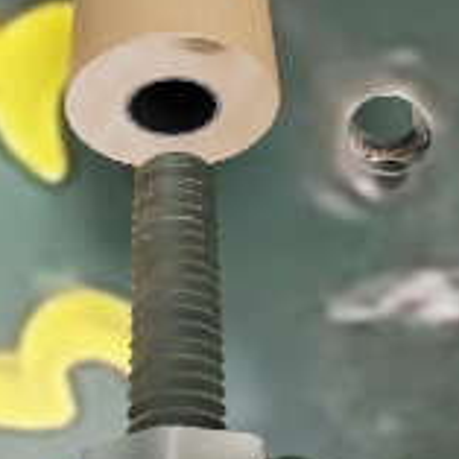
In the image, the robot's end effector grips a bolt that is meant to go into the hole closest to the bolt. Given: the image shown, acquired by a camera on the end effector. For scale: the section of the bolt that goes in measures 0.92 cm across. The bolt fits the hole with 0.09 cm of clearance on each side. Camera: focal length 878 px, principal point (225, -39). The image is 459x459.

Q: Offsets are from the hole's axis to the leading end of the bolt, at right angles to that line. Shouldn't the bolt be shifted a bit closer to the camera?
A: No
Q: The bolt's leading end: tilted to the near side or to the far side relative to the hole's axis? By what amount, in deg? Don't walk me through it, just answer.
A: 1° to the near side
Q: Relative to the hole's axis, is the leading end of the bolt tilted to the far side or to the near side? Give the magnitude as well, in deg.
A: 1° to the near side
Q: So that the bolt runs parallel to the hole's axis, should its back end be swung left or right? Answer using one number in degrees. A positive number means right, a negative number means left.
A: 1
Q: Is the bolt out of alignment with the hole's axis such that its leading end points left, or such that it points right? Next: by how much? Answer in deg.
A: 1° right
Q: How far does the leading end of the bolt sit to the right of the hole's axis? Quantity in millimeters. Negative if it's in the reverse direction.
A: 0
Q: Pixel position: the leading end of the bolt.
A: (174, 171)
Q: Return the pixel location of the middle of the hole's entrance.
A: (172, 107)
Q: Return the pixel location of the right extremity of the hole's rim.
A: (216, 106)
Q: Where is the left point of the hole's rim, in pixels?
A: (128, 109)
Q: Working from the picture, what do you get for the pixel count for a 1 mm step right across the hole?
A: 7.9
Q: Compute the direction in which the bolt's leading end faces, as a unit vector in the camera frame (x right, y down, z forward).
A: [-0.05, -0.69, 0.72]
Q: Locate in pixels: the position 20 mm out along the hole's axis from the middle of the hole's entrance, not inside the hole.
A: (175, 253)
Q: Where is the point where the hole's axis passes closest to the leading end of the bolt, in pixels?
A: (174, 187)
